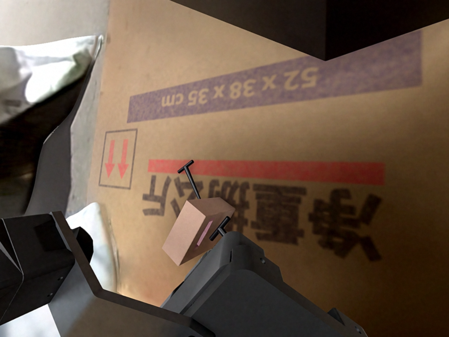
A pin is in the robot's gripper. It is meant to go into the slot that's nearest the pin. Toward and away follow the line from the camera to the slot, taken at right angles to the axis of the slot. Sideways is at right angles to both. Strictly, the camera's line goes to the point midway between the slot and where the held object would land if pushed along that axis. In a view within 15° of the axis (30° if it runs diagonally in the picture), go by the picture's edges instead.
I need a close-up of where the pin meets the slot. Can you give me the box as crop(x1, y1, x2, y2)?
crop(160, 170, 260, 270)
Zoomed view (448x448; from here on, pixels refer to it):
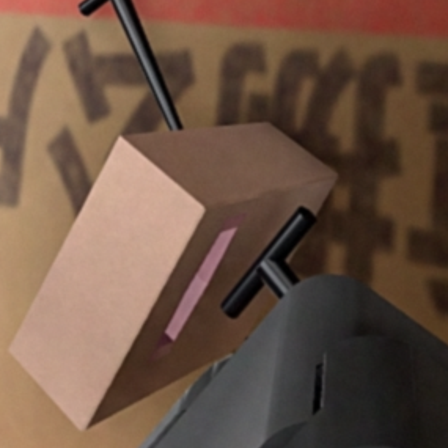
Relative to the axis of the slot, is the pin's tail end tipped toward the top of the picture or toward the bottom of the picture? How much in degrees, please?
Down, 10 degrees
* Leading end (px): (260,254)
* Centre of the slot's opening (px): (196,288)
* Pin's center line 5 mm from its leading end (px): (275,272)
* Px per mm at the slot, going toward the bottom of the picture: 4.9
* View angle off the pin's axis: 73 degrees
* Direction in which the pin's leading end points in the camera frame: [-0.63, -0.61, 0.48]
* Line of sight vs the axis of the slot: 70 degrees
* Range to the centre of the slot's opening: 19.2 cm
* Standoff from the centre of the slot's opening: 7.9 mm
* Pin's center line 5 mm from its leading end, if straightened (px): (278,269)
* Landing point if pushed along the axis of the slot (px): (233,231)
